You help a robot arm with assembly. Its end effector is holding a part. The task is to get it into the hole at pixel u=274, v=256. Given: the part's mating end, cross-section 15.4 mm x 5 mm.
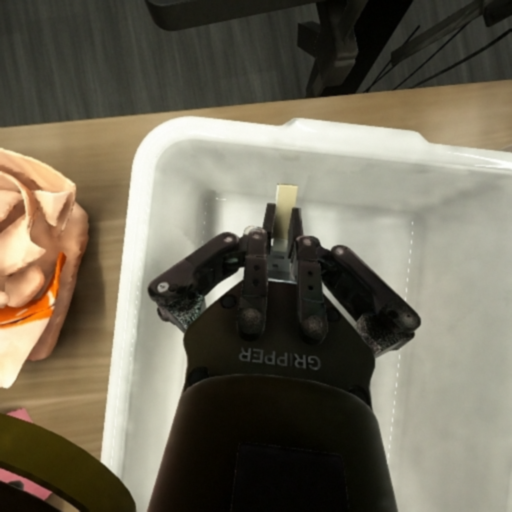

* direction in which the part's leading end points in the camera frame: [-0.05, 0.86, 0.51]
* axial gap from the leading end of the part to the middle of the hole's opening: 4 mm
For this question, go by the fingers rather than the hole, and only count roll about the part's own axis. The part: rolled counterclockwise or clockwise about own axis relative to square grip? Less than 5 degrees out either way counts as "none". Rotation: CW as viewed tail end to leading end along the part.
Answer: none
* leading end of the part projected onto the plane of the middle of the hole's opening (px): (278, 255)
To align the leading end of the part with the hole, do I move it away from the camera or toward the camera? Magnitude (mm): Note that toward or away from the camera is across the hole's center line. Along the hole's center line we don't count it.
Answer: toward, 4 mm
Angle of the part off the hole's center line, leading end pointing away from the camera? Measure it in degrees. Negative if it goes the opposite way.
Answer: +1.3
